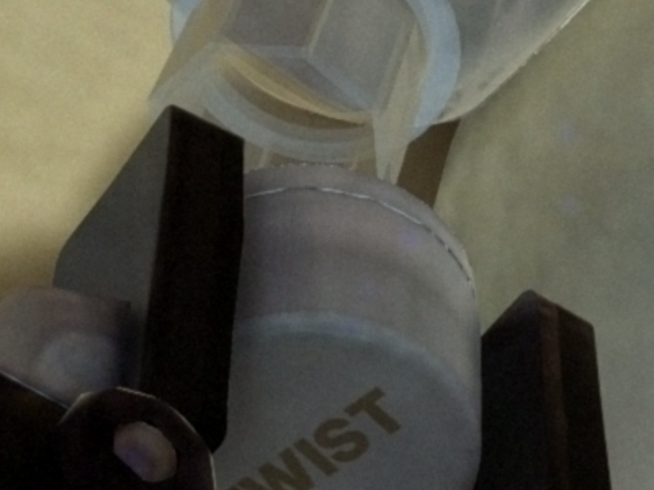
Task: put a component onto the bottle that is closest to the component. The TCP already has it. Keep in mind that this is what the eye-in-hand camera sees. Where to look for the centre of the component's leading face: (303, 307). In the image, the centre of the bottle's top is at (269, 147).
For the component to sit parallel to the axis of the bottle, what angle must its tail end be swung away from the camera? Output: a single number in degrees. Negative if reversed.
+7
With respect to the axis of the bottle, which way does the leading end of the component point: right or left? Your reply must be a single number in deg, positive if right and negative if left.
-12
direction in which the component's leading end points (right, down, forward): [-0.02, -0.46, 0.89]
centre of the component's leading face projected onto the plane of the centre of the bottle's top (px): (351, 166)
